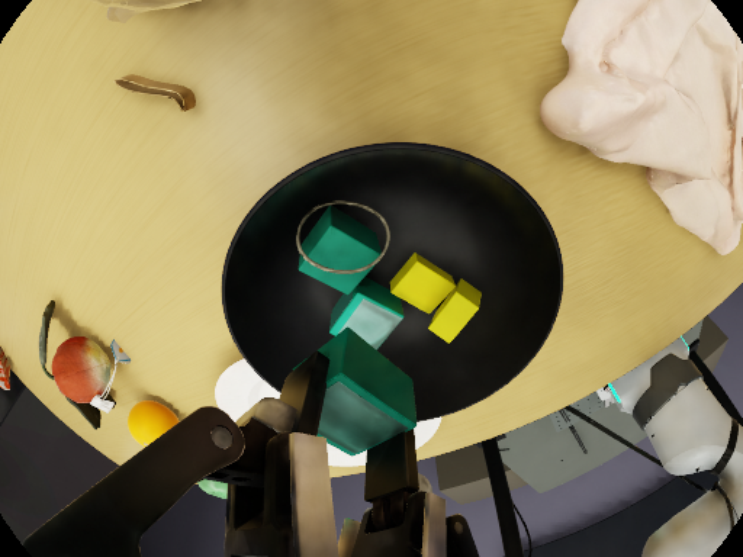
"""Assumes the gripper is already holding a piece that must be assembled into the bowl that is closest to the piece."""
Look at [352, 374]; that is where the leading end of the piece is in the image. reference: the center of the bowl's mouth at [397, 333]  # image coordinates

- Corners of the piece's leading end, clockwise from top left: [292, 368], [348, 325], [413, 378], [355, 412]
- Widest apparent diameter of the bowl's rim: 335 px
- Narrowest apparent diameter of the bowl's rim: 271 px
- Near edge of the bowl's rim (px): [402, 148]
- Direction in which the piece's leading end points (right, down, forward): [0.03, -0.45, 0.89]
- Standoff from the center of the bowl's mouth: 18.6 mm
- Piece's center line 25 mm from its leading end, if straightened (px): [349, 423]
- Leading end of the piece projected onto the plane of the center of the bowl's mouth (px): [354, 345]
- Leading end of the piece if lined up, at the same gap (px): [400, 362]
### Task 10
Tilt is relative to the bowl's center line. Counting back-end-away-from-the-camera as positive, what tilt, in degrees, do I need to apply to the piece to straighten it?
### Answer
6 degrees
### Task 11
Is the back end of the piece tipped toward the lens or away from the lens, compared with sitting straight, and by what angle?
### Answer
Toward the lens, 6°
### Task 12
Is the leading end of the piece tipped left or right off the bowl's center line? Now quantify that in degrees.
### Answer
Right, 1°
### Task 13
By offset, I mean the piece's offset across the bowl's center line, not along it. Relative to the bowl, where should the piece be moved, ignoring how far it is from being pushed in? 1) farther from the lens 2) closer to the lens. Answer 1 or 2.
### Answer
2
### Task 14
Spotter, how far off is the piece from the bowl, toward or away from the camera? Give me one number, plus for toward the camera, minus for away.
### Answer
-7.5 mm
